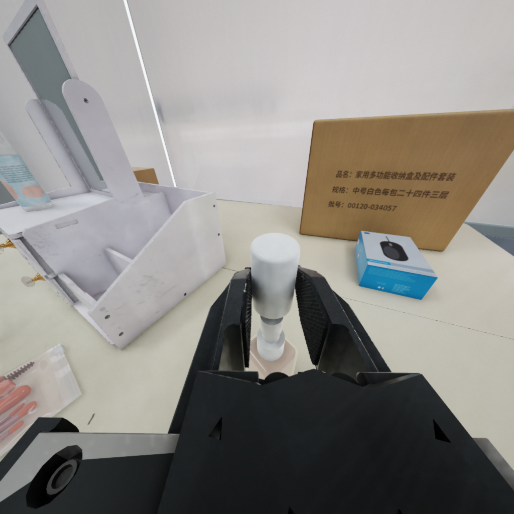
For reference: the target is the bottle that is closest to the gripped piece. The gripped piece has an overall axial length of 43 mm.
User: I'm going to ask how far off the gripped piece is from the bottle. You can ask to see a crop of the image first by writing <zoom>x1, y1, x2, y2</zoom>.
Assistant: <zoom>210, 210, 340, 340</zoom>
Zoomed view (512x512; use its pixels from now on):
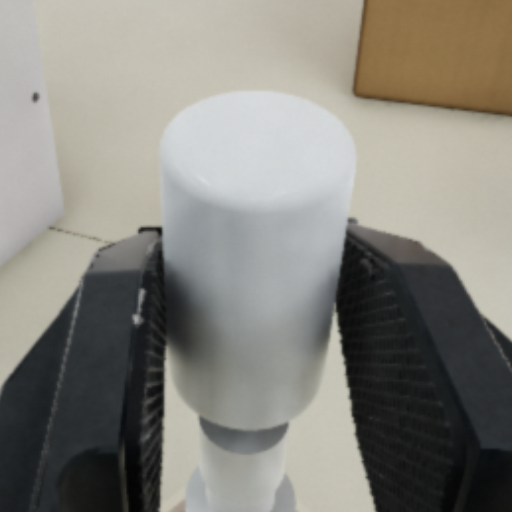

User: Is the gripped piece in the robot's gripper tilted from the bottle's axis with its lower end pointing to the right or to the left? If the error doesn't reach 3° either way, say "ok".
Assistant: ok

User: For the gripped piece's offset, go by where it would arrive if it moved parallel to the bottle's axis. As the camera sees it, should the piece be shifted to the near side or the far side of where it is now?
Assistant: the near side

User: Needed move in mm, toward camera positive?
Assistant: 3 mm

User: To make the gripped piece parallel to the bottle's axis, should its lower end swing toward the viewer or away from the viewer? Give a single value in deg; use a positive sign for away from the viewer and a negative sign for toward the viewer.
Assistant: -4

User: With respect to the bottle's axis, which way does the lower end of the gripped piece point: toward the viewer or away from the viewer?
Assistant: away

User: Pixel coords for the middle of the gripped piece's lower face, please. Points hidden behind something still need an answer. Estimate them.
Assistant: (245, 361)

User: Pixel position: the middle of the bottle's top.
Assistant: (243, 410)

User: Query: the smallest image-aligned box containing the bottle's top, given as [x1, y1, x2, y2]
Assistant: [197, 374, 289, 451]

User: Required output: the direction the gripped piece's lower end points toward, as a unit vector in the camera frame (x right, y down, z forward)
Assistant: [0.02, 0.78, 0.62]

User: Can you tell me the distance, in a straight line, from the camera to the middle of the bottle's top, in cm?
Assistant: 11.3 cm

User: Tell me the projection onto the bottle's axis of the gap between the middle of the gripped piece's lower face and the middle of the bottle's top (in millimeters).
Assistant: 8 mm

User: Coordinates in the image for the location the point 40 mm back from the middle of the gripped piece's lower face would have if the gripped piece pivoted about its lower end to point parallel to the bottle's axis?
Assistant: (254, 138)

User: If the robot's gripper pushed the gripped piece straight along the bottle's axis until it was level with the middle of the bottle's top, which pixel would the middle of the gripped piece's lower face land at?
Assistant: (244, 395)

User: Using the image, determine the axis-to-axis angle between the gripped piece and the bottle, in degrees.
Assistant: 4°
